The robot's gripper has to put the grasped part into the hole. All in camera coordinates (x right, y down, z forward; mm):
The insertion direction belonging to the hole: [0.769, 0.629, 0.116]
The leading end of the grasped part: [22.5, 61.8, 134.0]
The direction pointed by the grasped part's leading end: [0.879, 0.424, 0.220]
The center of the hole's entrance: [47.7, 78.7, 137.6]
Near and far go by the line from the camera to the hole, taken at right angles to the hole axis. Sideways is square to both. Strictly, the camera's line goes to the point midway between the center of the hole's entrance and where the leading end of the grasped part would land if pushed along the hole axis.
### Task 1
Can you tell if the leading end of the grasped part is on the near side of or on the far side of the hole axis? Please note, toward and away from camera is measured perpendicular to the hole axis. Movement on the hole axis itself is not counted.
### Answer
far side

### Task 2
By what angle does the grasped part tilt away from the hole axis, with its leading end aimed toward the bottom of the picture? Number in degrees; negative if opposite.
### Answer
-14.4

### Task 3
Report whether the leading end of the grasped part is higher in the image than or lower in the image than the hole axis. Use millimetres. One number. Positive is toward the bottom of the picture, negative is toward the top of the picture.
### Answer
2.8

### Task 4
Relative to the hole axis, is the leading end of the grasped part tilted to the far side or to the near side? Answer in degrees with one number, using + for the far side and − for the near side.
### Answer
2.9
